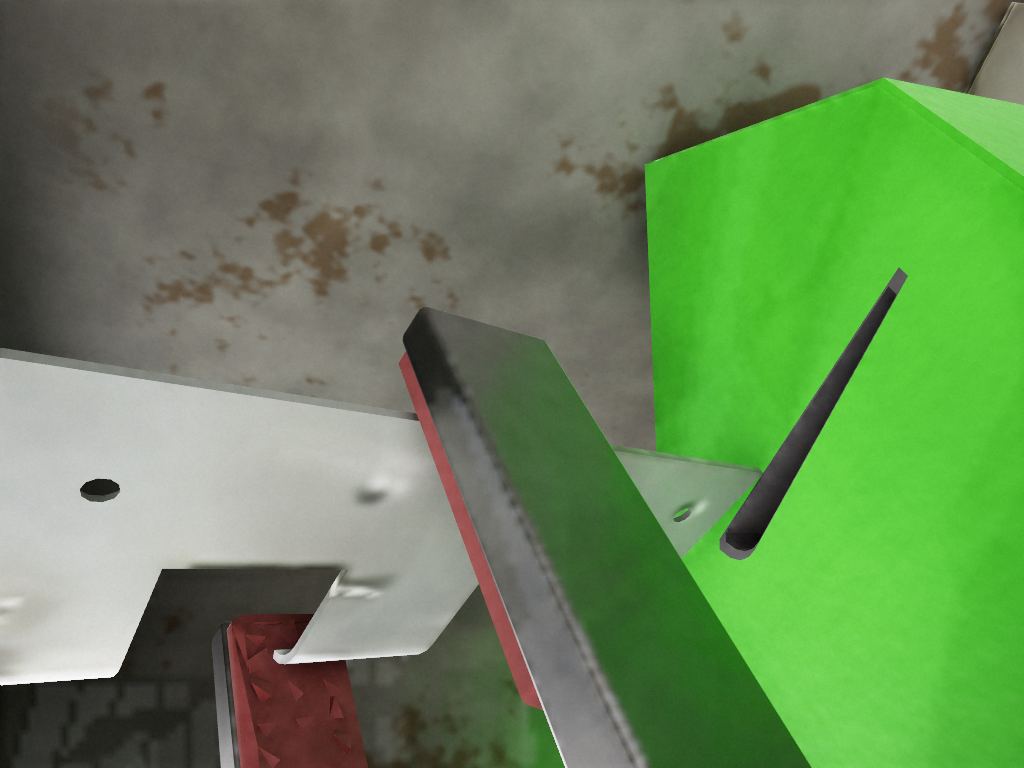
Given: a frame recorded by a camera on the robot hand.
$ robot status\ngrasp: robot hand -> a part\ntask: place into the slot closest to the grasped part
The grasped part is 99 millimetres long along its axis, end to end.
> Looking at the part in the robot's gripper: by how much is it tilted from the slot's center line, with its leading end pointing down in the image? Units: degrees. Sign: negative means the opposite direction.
+2
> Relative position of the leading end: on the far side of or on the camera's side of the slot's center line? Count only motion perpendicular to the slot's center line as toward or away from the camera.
far side
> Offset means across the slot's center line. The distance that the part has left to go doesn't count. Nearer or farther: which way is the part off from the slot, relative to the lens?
Farther
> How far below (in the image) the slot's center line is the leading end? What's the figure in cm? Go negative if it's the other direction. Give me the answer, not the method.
+2.03
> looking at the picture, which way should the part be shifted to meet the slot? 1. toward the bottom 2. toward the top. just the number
2
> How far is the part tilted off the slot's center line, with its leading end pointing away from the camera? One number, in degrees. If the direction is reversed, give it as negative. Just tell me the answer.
+25
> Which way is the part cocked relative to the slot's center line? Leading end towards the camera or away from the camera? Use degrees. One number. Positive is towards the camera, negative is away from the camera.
-25
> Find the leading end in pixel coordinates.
(664, 569)
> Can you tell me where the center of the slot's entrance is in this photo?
(802, 448)
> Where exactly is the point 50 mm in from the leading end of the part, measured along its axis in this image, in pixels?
(416, 567)
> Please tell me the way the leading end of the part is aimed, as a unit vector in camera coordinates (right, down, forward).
[0.79, 0.16, 0.59]
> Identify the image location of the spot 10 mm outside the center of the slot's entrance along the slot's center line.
(742, 444)
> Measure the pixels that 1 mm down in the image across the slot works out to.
6.6
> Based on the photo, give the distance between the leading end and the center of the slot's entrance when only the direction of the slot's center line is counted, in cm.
1.14 cm
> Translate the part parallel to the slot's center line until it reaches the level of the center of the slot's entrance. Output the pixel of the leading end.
(723, 571)
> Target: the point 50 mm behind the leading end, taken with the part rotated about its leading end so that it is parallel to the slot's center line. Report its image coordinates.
(375, 563)
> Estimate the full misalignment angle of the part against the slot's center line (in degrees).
25°
